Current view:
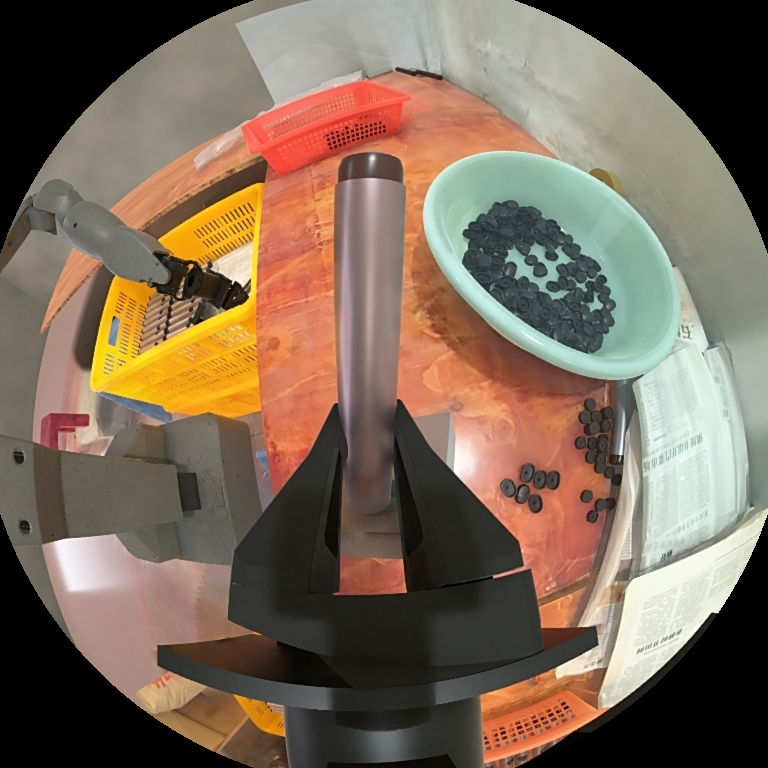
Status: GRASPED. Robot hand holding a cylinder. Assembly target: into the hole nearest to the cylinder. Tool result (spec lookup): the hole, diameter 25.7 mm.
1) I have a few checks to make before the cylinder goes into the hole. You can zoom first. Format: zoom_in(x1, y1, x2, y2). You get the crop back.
zoom_in(190, 320, 440, 570)
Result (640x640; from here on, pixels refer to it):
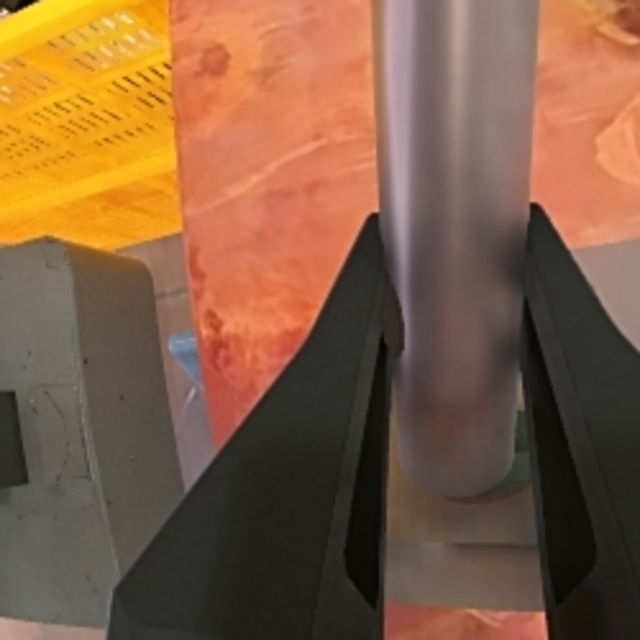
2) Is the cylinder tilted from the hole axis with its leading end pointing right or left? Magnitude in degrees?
15° left
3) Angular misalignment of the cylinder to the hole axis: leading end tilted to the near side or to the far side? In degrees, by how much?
13° to the far side
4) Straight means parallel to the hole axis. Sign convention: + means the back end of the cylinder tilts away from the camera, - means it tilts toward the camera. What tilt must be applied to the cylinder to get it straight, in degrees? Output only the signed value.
+13
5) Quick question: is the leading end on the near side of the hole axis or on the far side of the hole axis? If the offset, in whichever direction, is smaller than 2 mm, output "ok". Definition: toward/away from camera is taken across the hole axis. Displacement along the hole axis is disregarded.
Near side
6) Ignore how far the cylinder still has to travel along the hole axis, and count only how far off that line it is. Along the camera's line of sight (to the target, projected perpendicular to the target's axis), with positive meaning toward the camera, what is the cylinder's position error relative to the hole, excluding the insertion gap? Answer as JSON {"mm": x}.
{"mm": 3.8}
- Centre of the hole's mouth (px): (490, 450)
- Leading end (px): (456, 452)
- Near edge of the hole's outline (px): (508, 488)
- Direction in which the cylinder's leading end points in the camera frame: [-0.03, 0.89, 0.45]
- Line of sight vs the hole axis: 50°
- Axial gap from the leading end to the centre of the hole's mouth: 6.1 mm
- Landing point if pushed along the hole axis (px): (465, 473)
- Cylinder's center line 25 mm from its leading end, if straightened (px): (412, 354)
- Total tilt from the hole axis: 20°
